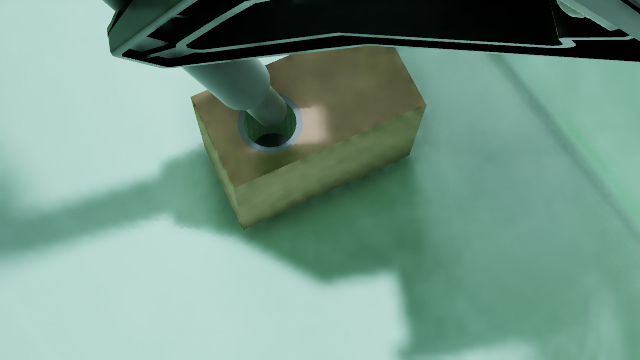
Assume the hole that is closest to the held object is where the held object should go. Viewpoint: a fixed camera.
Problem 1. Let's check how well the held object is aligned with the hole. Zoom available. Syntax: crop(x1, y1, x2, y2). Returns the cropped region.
crop(180, 0, 340, 160)
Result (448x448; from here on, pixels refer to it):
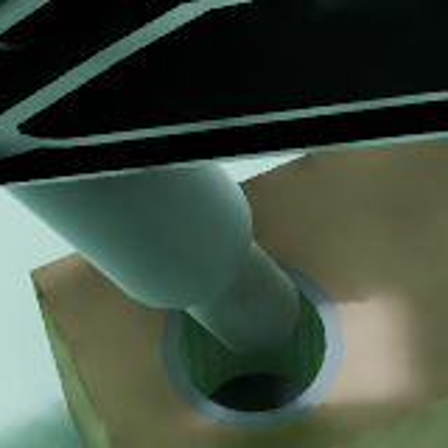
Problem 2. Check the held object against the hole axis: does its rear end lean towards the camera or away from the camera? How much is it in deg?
6° towards
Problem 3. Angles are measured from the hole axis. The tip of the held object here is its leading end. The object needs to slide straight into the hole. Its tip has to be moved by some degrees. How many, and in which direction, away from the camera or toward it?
6 degrees, toward the camera.
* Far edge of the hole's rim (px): (247, 274)
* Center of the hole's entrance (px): (252, 343)
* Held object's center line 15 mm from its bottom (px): (208, 264)
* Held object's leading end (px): (257, 312)
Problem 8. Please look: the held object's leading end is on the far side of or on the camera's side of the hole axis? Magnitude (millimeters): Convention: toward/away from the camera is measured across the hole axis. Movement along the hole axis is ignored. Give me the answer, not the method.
1.5 mm to the far side
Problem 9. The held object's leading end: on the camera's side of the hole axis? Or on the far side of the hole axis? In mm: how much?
1.5 mm to the far side
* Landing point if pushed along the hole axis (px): (258, 326)
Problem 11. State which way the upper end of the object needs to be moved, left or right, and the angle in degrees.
Right, 14 degrees
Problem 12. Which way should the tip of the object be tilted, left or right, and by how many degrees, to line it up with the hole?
Left, 14 degrees
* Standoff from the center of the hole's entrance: 3.3 mm
